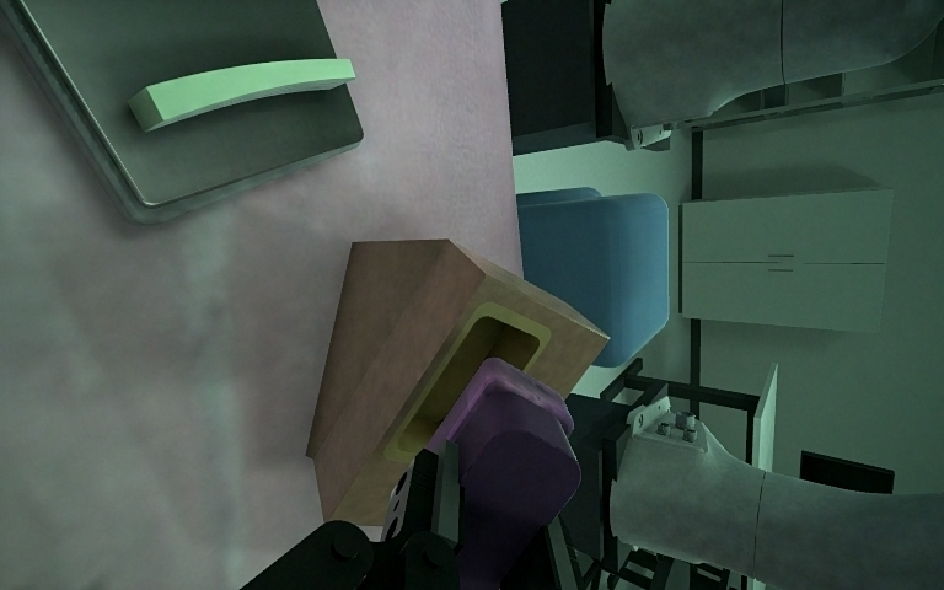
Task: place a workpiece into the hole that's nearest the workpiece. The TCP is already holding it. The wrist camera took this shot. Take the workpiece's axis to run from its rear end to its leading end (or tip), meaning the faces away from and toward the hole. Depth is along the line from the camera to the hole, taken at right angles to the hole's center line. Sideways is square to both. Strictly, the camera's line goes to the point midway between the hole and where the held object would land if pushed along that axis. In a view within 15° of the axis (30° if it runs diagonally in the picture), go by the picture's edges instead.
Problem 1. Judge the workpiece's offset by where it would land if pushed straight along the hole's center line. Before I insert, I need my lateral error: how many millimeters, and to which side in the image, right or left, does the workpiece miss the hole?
7 mm, left
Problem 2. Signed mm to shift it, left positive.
-7 mm
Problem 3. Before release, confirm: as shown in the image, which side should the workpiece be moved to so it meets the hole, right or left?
Right
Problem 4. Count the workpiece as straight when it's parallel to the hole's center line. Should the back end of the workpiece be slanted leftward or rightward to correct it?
It should be slanted rightward.
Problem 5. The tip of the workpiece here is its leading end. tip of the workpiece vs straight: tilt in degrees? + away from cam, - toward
+22.8°
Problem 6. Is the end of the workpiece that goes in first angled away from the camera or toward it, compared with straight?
away
